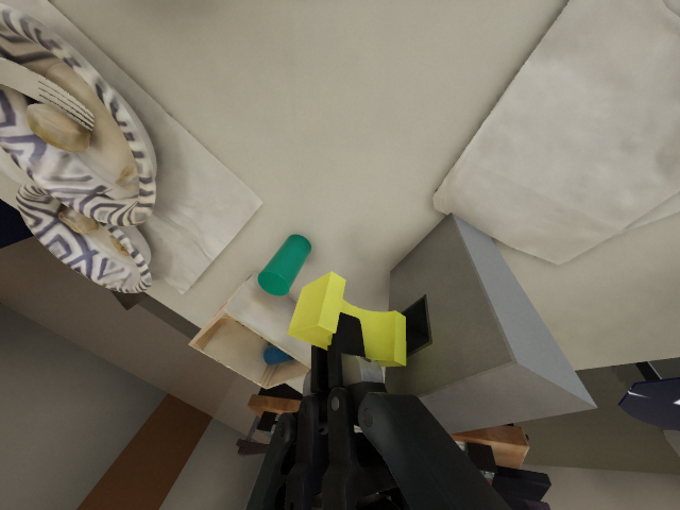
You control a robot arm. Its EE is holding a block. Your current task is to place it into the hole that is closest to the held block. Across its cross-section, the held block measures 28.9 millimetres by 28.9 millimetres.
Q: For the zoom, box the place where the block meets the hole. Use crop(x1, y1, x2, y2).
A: crop(310, 250, 500, 440)
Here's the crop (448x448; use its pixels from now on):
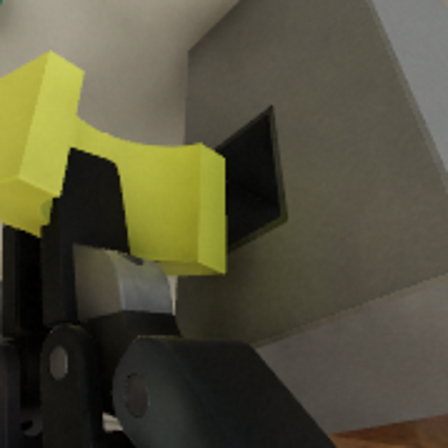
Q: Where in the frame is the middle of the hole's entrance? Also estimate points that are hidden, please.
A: (233, 187)
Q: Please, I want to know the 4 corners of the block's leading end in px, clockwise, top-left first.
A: (145, 175), (225, 156), (225, 274), (136, 278)
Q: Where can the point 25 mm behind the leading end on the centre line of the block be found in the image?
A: (113, 184)
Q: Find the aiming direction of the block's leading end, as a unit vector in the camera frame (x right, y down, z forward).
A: [0.76, 0.51, 0.42]
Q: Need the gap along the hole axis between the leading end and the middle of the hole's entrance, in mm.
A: 11
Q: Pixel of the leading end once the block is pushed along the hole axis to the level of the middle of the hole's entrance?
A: (215, 236)
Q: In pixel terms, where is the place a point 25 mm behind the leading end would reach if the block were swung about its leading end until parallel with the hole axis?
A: (100, 176)
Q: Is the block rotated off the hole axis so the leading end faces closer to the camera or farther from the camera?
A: farther
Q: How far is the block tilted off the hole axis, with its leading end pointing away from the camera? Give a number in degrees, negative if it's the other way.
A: 18
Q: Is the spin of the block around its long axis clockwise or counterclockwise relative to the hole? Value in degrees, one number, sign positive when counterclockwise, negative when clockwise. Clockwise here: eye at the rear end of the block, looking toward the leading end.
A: -11
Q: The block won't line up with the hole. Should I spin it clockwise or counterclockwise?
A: Spin it 11° counterclockwise.
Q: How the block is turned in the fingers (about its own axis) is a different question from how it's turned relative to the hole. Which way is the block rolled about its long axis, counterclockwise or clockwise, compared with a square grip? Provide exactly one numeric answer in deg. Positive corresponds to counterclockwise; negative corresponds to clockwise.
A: -11
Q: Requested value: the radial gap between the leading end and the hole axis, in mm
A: 14
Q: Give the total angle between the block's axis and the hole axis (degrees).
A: 18
